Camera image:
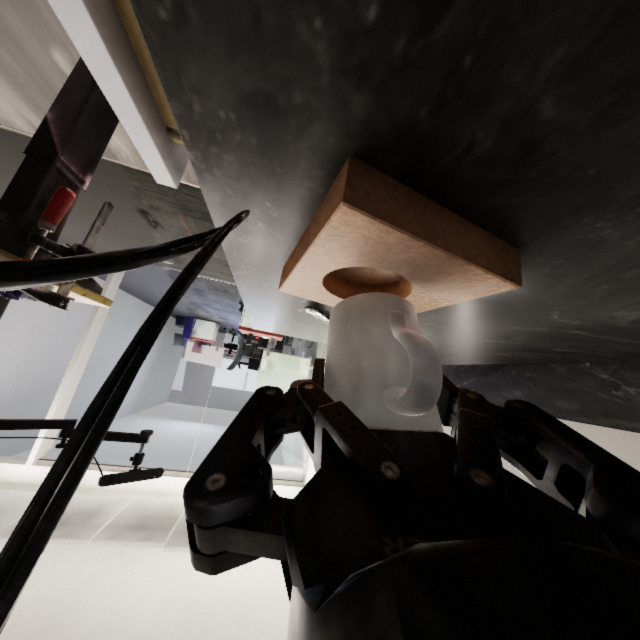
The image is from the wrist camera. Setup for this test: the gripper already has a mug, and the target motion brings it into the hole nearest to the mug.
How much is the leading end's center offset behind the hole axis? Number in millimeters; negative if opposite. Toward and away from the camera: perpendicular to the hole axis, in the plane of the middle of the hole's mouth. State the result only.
-0.3
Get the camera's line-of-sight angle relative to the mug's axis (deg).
60
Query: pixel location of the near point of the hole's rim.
[366, 267]
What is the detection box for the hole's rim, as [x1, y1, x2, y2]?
[322, 266, 412, 303]
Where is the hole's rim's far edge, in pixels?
[364, 303]
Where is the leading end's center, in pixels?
[371, 315]
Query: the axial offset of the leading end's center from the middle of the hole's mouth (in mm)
22.1
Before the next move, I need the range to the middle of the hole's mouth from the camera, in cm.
18.7 cm
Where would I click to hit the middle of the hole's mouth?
[365, 288]
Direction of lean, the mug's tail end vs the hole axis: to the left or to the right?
Right
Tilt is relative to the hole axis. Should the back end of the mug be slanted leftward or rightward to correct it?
It should be slanted leftward.
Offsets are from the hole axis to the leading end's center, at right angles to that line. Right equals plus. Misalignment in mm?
7.0 mm
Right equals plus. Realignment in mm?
-7.0 mm
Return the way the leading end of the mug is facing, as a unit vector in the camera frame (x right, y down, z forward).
[0.06, -0.87, 0.48]
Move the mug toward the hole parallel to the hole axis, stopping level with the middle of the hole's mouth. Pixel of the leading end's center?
[374, 289]
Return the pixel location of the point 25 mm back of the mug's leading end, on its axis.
[372, 345]
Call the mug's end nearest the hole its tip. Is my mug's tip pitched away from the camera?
Yes.
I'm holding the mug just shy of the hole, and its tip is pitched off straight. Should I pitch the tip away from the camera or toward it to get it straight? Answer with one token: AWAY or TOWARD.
TOWARD
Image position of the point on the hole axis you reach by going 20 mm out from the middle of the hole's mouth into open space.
[362, 311]
